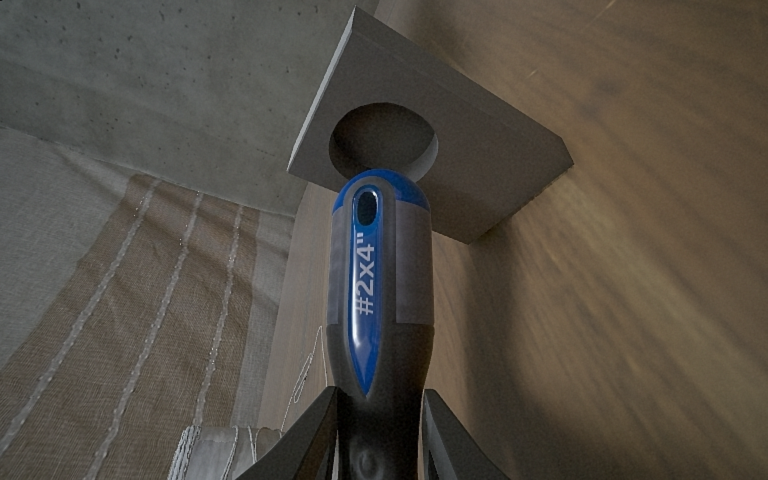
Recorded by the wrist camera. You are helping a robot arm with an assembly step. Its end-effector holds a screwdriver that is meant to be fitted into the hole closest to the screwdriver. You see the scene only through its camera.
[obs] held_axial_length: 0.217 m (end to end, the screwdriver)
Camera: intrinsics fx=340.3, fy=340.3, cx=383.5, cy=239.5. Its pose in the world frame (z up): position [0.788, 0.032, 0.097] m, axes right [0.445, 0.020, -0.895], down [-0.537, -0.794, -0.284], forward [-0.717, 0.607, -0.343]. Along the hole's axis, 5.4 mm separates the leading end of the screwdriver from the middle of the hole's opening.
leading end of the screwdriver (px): [381, 176]
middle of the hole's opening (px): [383, 152]
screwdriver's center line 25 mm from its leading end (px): [380, 243]
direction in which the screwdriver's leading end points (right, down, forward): [0.01, -0.95, 0.31]
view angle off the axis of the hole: 38.2 deg
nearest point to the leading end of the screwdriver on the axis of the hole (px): [382, 162]
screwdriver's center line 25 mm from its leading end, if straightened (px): [379, 230]
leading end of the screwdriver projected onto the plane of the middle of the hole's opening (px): [381, 166]
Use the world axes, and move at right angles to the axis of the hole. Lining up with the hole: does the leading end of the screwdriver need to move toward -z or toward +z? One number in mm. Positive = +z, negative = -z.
2.6
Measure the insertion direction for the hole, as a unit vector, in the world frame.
[0.00, 1.00, 0.00]
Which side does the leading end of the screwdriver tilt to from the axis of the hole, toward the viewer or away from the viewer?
toward
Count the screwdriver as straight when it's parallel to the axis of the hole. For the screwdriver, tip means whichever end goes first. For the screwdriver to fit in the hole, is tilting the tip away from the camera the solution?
Yes
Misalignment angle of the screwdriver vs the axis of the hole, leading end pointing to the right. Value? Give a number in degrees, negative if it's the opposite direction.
-1.2
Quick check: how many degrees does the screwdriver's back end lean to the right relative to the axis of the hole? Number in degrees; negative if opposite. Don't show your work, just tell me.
1.2
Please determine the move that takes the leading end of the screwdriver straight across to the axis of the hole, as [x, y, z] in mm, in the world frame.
[6.1, 0.0, 2.6]
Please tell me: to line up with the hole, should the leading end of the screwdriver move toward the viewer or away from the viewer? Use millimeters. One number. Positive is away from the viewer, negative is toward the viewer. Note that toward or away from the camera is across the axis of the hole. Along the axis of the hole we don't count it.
-6.7
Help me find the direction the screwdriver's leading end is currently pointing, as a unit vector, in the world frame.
[0.29, 0.94, 0.16]
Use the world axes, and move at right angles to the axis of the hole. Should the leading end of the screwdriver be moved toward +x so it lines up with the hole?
yes
